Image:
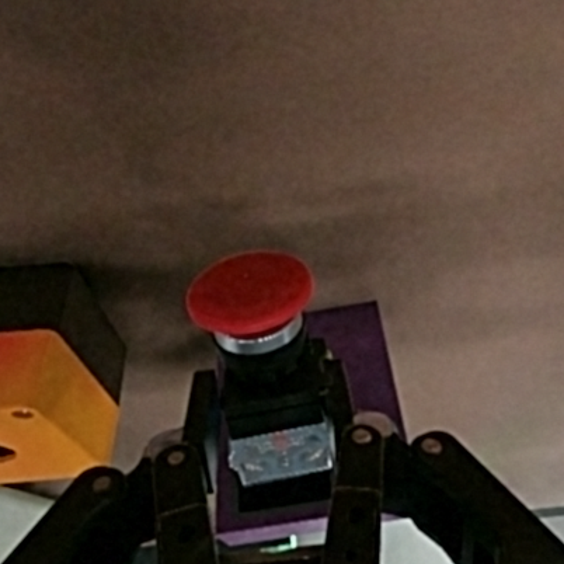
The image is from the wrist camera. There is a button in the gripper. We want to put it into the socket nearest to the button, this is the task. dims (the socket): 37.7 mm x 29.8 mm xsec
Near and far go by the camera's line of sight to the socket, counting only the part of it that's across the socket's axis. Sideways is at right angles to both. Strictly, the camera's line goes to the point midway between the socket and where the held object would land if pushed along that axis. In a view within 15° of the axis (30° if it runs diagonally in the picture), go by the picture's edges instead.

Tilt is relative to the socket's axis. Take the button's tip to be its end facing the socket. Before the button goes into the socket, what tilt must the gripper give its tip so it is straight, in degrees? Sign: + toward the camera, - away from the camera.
-17°

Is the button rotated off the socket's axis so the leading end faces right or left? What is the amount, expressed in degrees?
12° left

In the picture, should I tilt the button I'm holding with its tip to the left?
No

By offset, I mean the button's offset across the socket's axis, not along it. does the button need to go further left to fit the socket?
yes

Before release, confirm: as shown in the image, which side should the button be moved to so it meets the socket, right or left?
Left
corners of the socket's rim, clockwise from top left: (237, 439), (323, 425), (332, 498), (238, 513)
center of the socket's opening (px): (282, 467)

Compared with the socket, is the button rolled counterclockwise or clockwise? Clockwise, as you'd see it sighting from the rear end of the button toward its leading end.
counterclockwise

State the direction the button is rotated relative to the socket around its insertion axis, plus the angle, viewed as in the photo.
counterclockwise, 5°
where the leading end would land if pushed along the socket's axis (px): (293, 464)
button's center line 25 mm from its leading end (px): (275, 402)

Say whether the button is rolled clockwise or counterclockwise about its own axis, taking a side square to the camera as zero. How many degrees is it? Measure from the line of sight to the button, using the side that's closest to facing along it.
4° clockwise

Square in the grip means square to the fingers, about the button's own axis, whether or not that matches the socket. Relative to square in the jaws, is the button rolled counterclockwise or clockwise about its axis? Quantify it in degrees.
3° counterclockwise
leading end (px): (284, 448)
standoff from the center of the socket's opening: 19 mm
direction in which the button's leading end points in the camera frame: [0.11, 0.84, 0.52]
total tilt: 21°
